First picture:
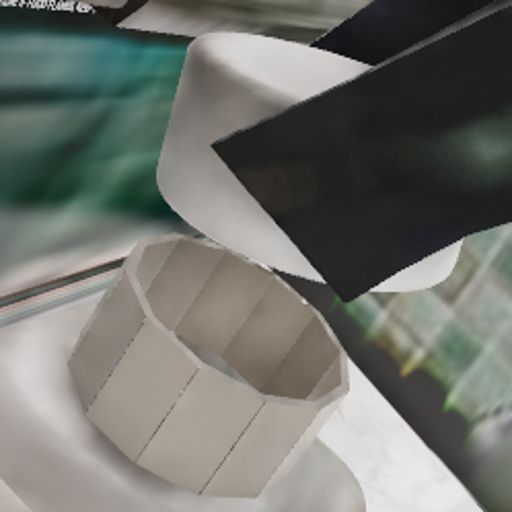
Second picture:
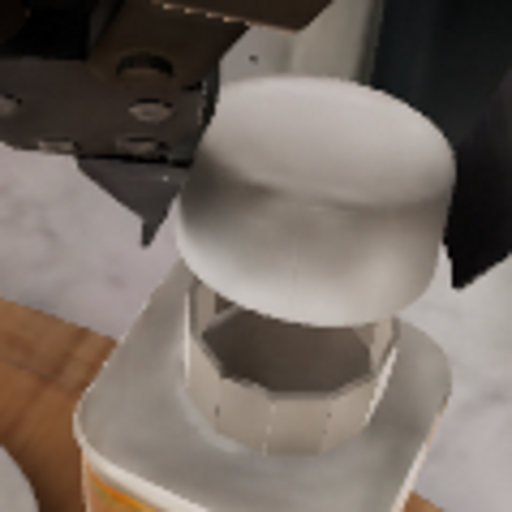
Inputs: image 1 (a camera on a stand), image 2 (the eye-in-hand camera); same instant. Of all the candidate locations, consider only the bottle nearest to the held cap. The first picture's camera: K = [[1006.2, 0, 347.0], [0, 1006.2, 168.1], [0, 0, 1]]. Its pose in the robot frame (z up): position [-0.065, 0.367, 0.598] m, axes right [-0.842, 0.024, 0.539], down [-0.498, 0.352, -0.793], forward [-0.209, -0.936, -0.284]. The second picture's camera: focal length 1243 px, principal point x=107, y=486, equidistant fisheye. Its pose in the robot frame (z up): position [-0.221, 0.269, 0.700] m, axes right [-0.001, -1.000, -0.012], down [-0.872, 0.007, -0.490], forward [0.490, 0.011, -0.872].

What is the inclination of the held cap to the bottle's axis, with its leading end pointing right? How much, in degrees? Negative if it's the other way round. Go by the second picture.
0
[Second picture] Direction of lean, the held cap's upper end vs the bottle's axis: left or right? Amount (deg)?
0 degrees
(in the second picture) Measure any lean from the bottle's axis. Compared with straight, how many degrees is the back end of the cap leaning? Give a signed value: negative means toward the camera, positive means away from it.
+15°
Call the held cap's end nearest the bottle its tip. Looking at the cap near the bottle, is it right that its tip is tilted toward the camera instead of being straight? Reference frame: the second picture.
Yes
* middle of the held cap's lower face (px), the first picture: x=304, y=222
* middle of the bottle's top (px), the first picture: x=243, y=315
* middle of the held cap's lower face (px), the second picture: x=305, y=246
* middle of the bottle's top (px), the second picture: x=294, y=312
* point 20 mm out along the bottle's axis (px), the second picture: x=307, y=235
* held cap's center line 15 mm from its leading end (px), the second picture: x=319, y=167
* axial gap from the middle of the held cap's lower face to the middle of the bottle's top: 17 mm
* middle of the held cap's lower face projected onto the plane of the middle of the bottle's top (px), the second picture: x=293, y=311
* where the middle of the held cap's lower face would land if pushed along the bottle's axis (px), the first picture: x=241, y=314
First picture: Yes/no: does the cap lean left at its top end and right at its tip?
yes
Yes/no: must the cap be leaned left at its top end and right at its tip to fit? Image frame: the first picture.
no
